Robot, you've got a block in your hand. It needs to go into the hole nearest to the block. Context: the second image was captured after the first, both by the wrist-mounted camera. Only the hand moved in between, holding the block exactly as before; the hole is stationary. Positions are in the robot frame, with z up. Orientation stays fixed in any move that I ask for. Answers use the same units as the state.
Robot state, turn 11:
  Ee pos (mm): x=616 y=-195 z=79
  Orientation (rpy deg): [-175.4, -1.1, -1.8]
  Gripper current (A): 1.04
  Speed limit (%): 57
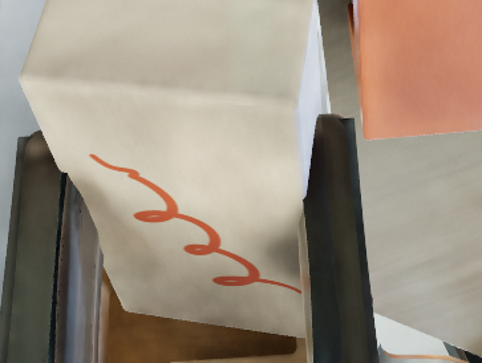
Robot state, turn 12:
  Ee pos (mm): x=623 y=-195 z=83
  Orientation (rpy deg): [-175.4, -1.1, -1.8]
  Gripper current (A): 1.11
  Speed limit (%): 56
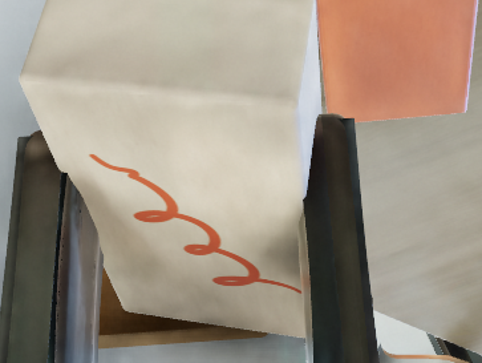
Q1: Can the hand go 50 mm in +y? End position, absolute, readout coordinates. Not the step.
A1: x=623 y=-145 z=83
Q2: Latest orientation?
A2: [-175.4, -1.1, -1.8]
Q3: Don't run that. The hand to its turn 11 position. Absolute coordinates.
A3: x=616 y=-195 z=79
